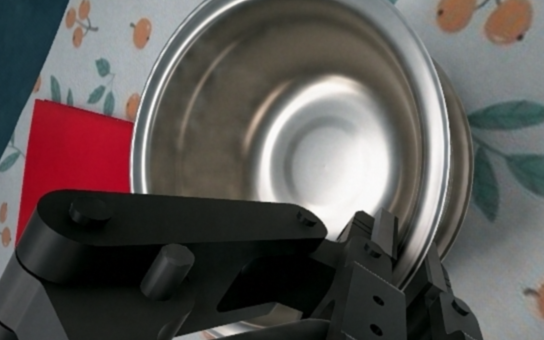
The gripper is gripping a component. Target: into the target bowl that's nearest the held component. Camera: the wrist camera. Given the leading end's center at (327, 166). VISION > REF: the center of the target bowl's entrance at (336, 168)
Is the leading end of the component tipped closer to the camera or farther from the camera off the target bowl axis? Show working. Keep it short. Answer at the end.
Leading end at (327, 166)
30 mm back along its center line: (286, 160)
If it were straight, that would be at (279, 161)
The difference has a component of 5.9 px closer to the camera
At about 2.03 px/mm, that's 5.9 / 2.03 = 2.9 mm
Its rear end leans asin(2.9 / 30) = 6° that way, so its leading end points farther from the camera
=> Farther
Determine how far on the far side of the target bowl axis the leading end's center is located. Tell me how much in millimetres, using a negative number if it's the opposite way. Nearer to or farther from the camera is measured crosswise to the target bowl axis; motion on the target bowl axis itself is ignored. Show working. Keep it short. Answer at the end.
Leading end at (327, 166), target bowl at (336, 168)
Gap along the axis ≈ 16.1 mm
Pushed straight in, it lands at (347, 168)
Its miss has a component of 11.2 px closer to the camera
Scale that way ≈ 1.77 px/mm
Offset = 11.2 / 1.77 = 6.3 mm
=> -6.3
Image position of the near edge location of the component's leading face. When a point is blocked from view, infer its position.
(403, 174)
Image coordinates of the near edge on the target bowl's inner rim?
(456, 181)
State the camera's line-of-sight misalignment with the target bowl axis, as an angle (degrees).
35
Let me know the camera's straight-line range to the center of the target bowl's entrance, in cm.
21.4 cm
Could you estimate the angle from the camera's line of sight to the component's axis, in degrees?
31
